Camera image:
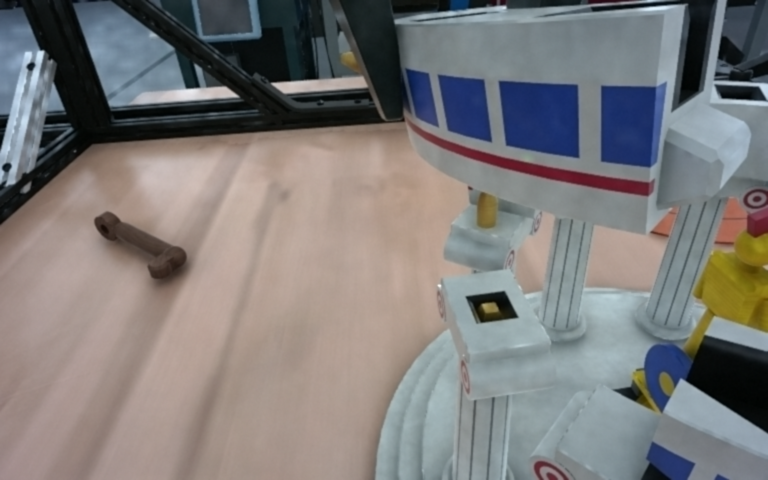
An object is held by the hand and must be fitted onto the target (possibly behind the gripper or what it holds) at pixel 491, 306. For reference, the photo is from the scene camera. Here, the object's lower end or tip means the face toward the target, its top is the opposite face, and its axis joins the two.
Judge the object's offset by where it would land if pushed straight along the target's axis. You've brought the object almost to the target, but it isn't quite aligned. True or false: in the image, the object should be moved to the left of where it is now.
False
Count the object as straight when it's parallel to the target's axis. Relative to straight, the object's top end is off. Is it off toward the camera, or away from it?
away
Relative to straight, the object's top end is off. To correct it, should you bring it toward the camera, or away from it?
toward
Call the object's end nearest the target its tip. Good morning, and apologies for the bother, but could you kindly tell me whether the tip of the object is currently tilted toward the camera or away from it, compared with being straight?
Toward
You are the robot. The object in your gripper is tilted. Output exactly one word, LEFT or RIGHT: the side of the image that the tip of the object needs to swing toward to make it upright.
LEFT
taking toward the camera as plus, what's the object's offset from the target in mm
-1.7 mm
